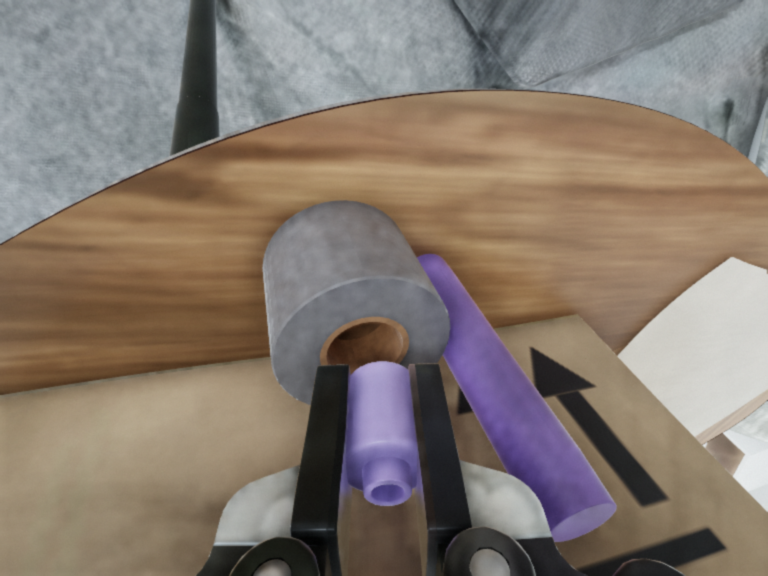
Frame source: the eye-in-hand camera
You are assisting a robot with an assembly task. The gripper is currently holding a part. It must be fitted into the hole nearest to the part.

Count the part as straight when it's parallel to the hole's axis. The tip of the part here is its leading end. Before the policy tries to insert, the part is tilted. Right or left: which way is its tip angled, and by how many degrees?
Right, 13 degrees
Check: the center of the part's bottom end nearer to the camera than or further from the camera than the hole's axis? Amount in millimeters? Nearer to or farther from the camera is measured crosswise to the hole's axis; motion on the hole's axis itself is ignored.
nearer, 6 mm
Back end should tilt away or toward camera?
away
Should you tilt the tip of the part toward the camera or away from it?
toward
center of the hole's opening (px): (365, 351)
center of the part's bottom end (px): (381, 384)
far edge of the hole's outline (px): (373, 375)
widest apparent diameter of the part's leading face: 69 px
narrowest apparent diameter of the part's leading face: 47 px
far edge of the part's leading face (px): (388, 406)
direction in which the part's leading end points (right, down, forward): [-0.03, -0.58, 0.81]
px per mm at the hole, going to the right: 3.8
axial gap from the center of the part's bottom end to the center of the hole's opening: 16 mm
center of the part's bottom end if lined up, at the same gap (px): (381, 400)
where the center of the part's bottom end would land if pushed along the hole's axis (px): (365, 336)
